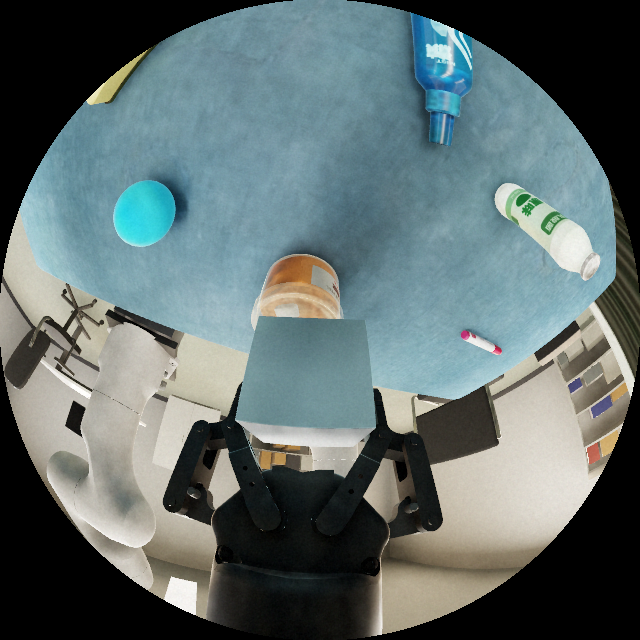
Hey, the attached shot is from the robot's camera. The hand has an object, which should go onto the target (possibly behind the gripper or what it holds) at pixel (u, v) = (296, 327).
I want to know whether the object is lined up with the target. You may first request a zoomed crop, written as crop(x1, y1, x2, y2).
crop(220, 220, 480, 480)
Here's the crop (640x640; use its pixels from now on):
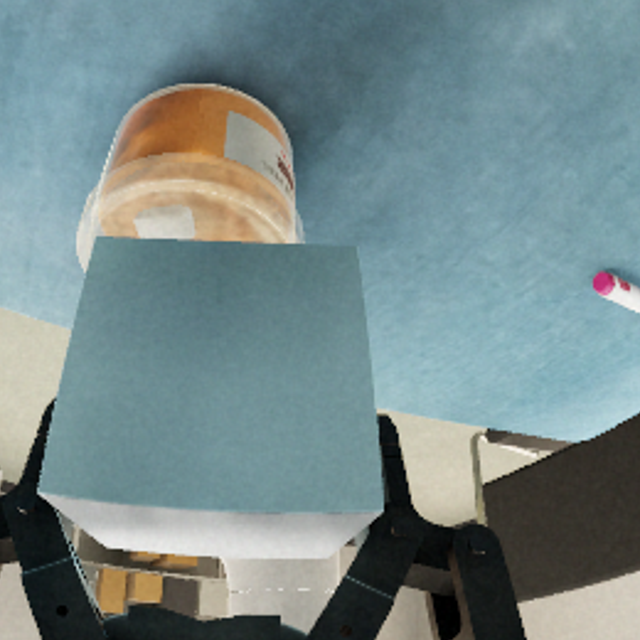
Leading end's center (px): (225, 313)
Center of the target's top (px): (188, 265)
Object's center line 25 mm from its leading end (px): (221, 386)
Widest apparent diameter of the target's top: 229 px
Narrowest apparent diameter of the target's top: 146 px
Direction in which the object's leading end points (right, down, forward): [0.03, -0.76, 0.65]
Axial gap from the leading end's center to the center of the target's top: 31.4 mm
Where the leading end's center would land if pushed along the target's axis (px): (230, 237)
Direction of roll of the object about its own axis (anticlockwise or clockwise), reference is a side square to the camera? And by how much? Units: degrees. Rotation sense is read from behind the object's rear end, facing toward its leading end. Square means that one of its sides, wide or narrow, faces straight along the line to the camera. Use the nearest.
2° anticlockwise
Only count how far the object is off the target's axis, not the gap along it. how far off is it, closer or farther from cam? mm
closer, 17.5 mm
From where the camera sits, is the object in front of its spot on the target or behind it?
in front
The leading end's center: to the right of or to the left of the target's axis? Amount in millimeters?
14.1 mm right
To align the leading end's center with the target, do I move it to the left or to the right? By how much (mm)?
14.1 mm left
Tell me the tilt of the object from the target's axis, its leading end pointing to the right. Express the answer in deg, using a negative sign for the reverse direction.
0
